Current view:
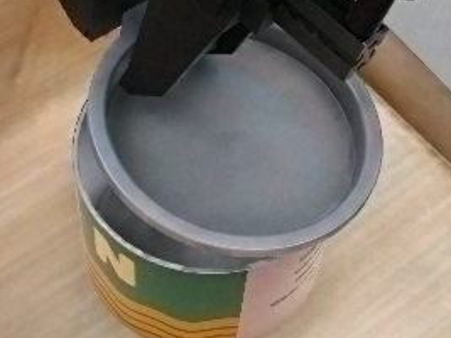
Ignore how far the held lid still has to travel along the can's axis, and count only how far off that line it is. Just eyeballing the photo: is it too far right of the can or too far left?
It's too far right.
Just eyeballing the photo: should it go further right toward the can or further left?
It should go further left.
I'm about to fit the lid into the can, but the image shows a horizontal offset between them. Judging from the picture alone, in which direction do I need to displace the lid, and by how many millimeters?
Left, 4.4 mm.
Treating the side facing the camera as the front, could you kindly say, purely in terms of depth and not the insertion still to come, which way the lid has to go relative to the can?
Toward the back
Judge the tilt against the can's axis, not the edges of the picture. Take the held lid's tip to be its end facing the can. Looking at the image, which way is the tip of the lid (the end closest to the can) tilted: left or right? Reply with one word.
left
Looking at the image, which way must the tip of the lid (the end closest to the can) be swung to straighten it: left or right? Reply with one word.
right
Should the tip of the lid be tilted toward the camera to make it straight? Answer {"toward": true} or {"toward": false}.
{"toward": false}
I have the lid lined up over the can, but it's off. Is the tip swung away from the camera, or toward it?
Toward the camera.
